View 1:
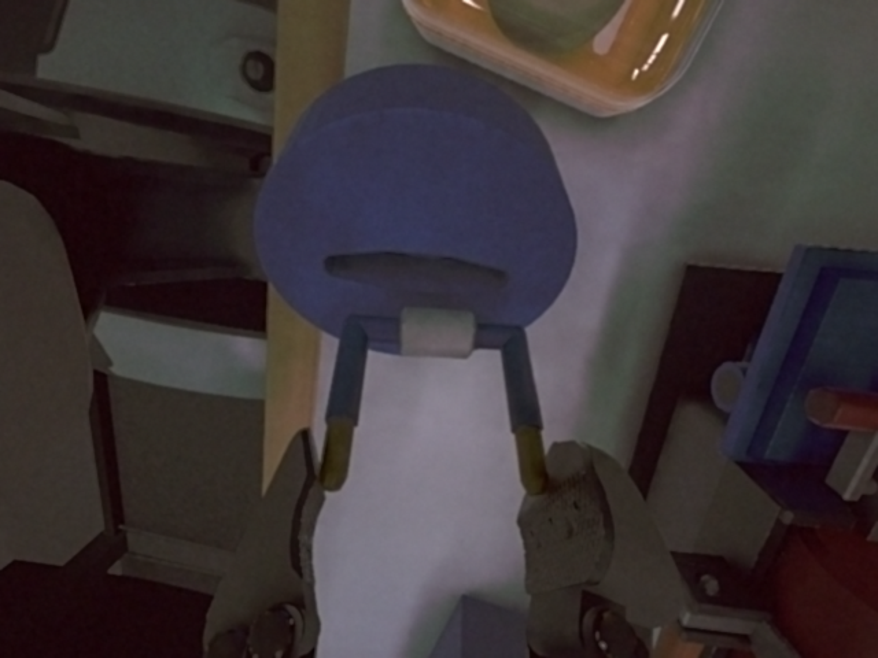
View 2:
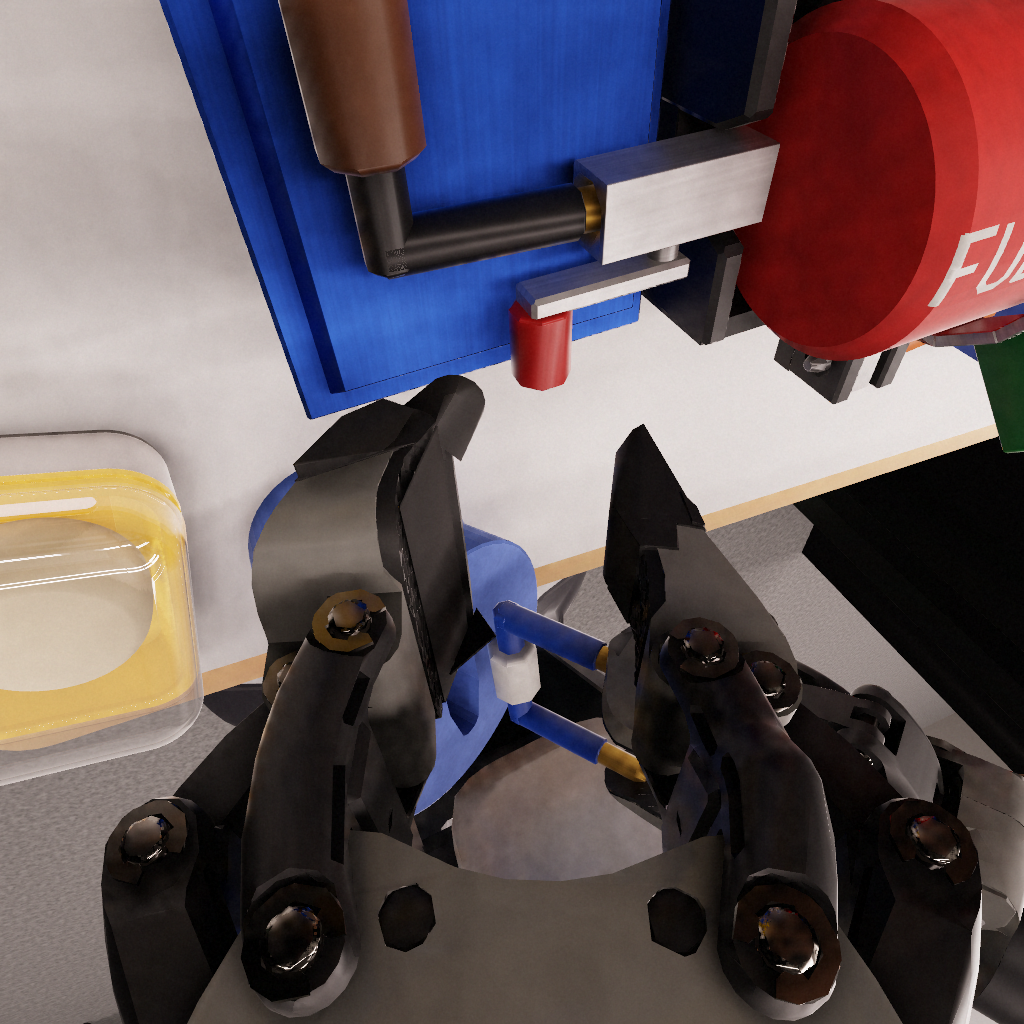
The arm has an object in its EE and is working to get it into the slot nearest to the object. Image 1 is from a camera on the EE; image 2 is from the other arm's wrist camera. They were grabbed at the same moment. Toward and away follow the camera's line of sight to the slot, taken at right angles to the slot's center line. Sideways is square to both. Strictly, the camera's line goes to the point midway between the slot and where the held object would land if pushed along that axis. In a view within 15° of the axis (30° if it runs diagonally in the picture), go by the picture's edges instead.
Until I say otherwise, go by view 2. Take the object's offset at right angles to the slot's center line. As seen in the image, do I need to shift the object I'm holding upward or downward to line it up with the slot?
downward
